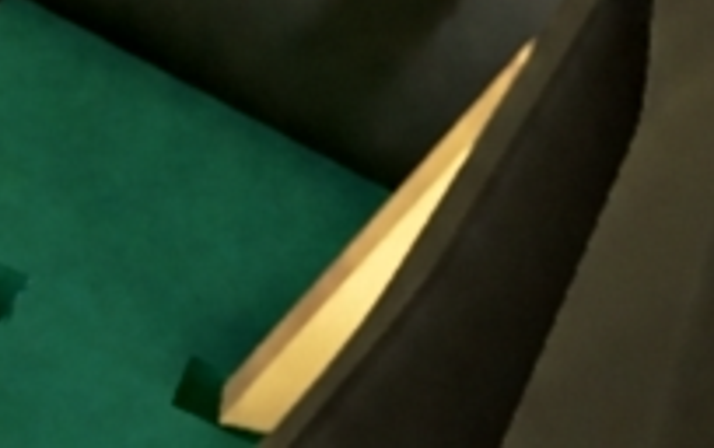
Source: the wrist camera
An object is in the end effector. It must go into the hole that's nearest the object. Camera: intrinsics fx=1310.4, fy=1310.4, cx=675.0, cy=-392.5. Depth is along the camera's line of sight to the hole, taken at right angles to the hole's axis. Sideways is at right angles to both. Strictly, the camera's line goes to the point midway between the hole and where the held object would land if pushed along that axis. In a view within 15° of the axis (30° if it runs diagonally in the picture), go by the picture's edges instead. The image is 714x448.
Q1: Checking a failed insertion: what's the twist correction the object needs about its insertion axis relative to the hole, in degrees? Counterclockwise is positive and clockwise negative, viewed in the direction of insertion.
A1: -14°
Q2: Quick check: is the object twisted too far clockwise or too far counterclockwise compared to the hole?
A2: counterclockwise
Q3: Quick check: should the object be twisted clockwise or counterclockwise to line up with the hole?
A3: clockwise
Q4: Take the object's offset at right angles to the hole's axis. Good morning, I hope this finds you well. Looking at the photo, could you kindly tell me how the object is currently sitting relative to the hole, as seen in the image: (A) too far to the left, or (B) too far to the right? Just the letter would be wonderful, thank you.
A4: B
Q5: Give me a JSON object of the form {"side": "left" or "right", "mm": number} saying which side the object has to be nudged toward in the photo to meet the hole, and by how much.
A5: {"side": "left", "mm": 2.7}
